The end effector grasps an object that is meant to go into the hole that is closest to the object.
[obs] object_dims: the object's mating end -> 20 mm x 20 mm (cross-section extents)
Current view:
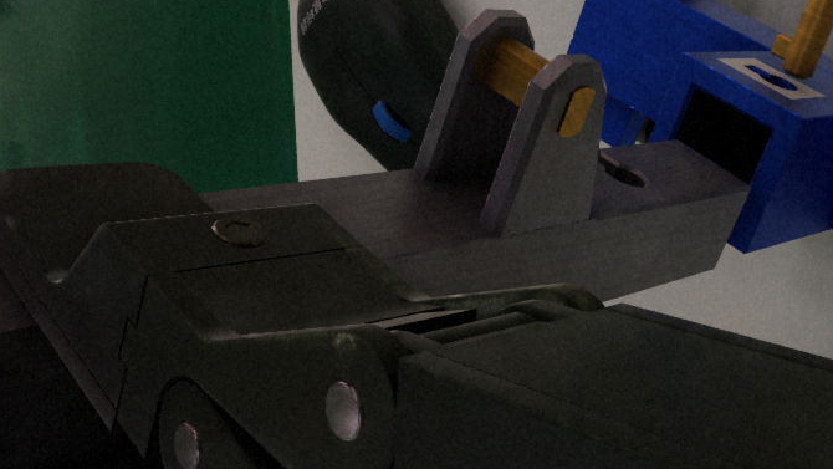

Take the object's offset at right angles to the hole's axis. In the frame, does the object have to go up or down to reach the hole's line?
It has to go up in the frame.
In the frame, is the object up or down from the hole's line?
It's down from the line in the frame.
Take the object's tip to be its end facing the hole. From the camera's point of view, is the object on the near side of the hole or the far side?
The near side.
